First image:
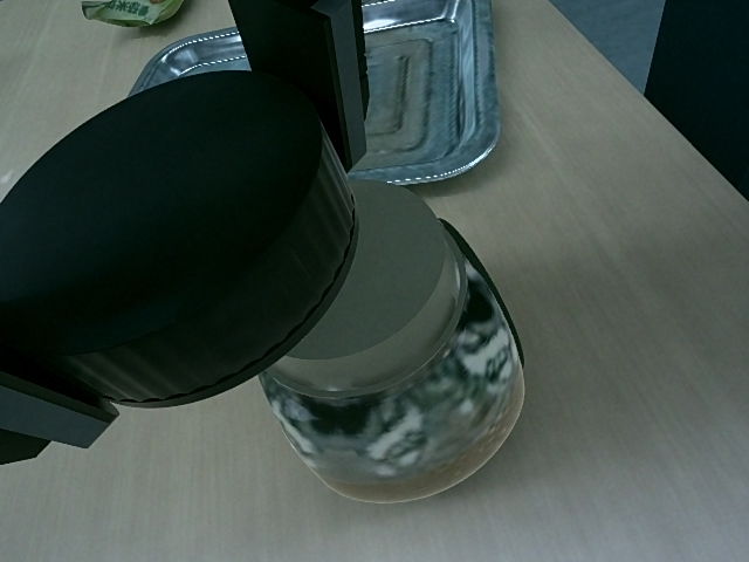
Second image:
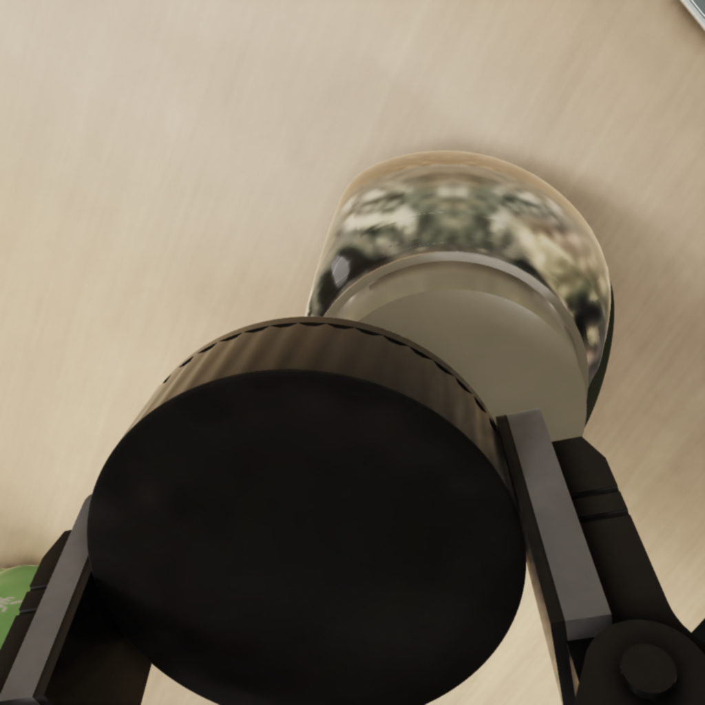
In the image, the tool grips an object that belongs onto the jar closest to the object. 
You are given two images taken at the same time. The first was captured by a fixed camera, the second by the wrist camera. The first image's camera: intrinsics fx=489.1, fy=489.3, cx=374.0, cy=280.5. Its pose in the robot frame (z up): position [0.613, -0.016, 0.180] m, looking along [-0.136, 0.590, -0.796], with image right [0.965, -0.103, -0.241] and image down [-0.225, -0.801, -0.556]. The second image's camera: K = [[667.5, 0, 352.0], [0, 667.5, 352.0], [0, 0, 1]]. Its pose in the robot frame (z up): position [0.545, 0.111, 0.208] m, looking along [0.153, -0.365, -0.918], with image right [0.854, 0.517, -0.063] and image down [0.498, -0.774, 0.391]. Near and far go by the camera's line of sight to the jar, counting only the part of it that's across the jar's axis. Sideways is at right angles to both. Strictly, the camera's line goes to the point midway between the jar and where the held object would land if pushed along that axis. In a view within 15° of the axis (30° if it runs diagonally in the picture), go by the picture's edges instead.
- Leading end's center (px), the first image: (205, 253)
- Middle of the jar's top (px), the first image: (334, 258)
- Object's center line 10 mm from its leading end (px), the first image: (177, 220)
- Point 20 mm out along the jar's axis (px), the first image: (306, 204)
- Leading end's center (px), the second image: (319, 492)
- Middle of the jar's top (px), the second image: (446, 419)
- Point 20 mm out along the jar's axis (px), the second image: (454, 475)
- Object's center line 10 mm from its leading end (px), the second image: (312, 529)
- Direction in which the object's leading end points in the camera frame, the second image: [0.06, -0.39, 0.92]
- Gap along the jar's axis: 25.6 mm
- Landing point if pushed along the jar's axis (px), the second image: (333, 419)
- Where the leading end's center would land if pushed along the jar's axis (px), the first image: (260, 317)

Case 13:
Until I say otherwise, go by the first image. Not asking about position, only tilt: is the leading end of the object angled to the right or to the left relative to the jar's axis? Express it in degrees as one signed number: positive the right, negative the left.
0

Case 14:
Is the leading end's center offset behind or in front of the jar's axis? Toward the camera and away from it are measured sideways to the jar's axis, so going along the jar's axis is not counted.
In front

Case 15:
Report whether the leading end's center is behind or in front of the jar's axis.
In front
